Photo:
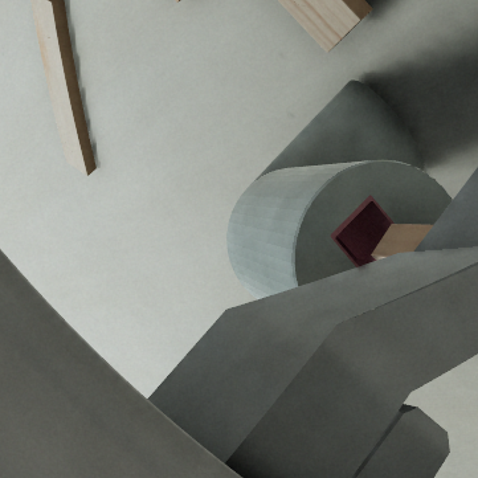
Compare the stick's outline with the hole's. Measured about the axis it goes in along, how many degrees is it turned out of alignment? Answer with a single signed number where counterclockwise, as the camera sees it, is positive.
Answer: +9 degrees

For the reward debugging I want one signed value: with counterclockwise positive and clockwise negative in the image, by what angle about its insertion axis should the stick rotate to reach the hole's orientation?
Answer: -9°

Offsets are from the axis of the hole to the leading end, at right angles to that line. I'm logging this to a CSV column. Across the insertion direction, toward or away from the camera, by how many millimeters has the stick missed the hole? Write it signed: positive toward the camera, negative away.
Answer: -2

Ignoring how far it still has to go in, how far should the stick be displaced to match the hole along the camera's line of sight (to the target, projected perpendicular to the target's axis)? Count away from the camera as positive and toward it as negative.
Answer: -2 mm

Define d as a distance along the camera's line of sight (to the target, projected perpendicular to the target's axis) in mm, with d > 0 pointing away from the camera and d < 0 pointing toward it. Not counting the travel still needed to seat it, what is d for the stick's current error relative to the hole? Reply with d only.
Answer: 2

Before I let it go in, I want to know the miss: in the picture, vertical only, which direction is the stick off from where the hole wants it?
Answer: Down

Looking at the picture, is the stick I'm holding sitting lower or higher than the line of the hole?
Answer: lower
